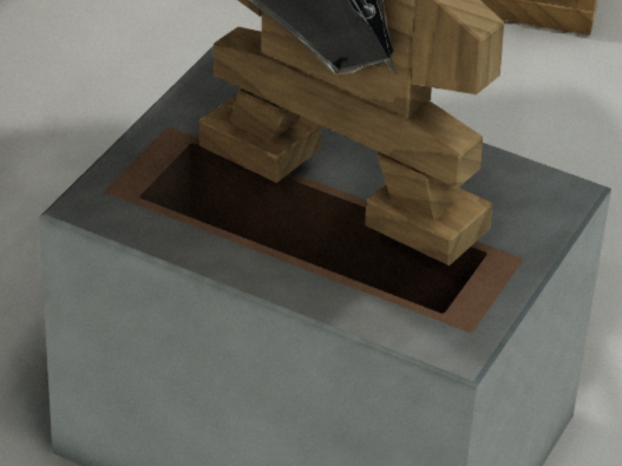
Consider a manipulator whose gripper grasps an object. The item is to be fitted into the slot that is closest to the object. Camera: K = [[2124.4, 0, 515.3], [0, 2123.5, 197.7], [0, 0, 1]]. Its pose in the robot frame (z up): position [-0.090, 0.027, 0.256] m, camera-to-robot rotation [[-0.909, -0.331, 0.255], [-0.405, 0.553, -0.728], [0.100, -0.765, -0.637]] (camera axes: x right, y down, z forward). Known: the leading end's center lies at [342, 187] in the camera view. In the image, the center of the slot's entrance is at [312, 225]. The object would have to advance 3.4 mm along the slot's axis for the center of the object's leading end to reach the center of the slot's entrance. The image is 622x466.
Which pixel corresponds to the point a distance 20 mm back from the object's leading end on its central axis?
[345, 76]
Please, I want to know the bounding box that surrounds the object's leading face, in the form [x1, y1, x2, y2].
[198, 113, 491, 267]
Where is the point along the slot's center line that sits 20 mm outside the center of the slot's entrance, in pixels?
[318, 118]
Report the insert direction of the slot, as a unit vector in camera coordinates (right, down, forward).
[-0.10, 0.76, 0.64]
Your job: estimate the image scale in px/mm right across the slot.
6.8
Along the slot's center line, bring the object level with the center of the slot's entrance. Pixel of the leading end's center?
[341, 204]
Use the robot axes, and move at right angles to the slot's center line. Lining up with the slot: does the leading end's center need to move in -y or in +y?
+y
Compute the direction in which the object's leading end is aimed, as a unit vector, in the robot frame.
[-0.04, 0.01, -1.00]
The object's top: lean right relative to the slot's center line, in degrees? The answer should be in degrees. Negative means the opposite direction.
-2
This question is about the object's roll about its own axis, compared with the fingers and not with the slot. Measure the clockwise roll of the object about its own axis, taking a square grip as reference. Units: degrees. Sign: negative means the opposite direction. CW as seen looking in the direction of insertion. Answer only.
-1
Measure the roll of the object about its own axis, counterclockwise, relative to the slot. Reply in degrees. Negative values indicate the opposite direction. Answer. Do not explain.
-9
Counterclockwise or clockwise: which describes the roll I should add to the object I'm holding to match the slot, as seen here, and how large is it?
Counterclockwise, 9°.
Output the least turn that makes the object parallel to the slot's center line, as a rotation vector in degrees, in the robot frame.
[-1, -2, 0]
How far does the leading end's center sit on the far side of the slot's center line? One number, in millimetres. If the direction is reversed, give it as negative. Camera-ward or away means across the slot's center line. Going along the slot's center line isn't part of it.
5.0
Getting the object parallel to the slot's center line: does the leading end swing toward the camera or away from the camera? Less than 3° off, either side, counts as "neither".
neither
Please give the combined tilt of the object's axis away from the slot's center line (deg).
2°
